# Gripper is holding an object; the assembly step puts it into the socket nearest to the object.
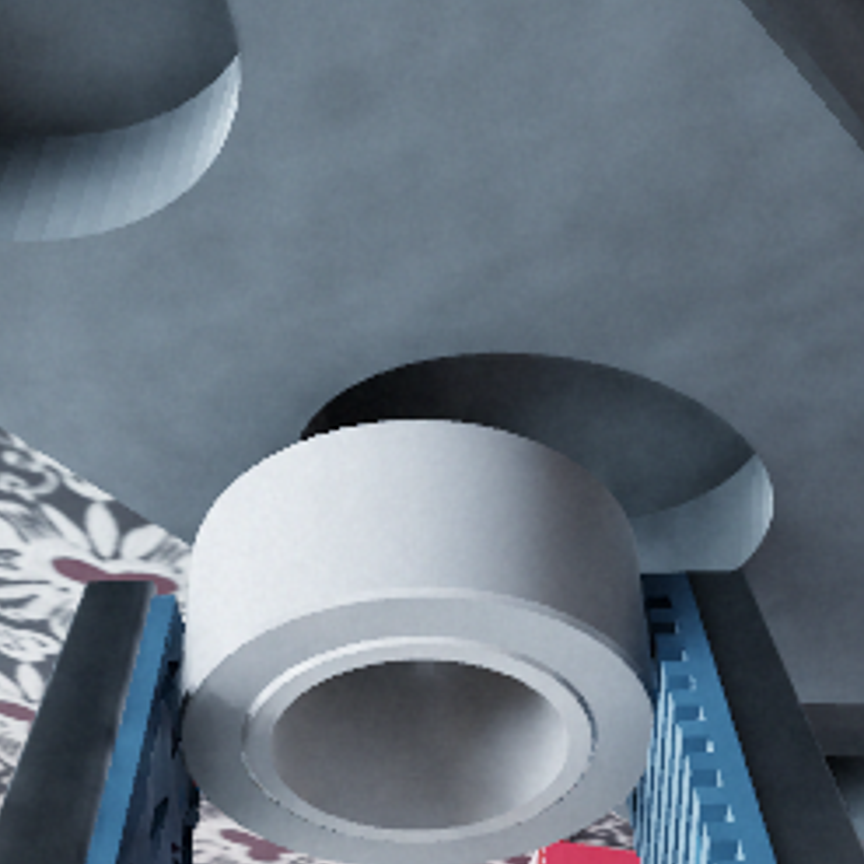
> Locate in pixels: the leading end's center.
(415, 575)
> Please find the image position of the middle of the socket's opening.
(529, 500)
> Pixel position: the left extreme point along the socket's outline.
(292, 471)
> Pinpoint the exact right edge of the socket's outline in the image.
(767, 530)
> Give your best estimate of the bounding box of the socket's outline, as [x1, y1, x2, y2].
[292, 353, 771, 617]
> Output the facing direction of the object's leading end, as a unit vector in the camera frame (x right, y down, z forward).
[-0.02, -0.74, 0.67]
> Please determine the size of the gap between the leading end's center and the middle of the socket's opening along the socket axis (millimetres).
8.6
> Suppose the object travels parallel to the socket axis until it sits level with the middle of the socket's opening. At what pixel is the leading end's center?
(427, 495)
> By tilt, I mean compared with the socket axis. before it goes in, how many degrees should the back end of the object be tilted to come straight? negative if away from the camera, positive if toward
-11°
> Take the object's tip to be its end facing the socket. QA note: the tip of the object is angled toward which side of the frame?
Left
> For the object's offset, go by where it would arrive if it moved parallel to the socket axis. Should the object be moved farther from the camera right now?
No
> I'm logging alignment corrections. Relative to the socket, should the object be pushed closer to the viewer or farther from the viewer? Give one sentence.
It should be pushed closer to the viewer.
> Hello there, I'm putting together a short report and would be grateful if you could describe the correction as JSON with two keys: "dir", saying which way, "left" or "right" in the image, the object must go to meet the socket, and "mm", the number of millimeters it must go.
{"dir": "right", "mm": 9.3}
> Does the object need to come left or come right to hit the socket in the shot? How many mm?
Right, 9.3 mm
